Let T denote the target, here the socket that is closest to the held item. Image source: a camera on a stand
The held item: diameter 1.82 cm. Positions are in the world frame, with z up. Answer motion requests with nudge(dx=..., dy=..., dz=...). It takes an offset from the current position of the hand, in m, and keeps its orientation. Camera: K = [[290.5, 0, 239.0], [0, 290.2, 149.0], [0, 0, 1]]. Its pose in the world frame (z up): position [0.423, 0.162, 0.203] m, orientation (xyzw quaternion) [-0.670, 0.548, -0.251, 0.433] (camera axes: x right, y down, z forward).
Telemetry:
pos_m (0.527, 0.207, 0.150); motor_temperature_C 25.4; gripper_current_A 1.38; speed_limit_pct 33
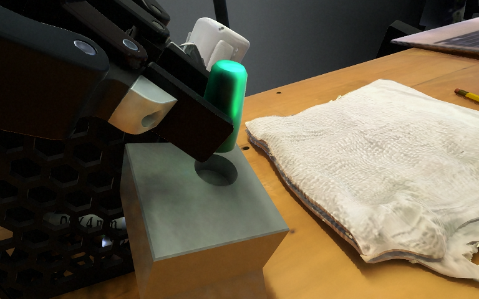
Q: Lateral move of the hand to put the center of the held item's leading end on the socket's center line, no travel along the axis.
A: nudge(dx=0.002, dy=-0.004, dz=-0.002)

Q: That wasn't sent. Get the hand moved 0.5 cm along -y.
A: nudge(dx=0.000, dy=-0.005, dz=0.000)
